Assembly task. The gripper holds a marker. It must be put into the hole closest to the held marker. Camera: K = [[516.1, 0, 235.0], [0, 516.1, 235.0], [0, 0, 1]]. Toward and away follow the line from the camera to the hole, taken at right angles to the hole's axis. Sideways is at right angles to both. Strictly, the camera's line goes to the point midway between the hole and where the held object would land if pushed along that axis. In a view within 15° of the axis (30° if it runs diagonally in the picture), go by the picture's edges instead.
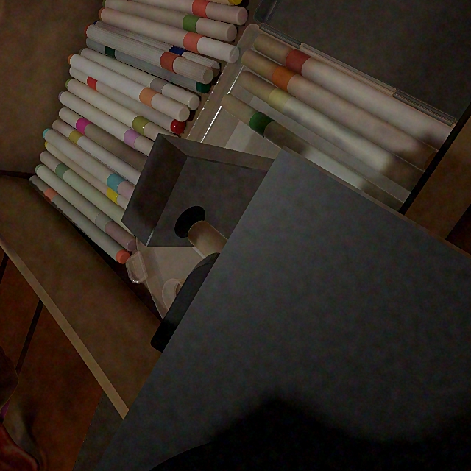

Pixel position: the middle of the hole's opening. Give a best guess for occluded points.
(190, 222)
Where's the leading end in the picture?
(197, 230)
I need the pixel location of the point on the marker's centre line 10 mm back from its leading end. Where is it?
(213, 245)
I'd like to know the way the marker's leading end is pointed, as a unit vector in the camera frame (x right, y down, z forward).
[-0.63, -0.54, 0.56]
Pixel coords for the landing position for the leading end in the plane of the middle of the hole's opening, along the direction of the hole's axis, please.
(177, 212)
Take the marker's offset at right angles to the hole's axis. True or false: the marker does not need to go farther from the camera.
False
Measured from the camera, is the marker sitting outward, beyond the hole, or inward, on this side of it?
Inward
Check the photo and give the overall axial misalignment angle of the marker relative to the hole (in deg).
2°
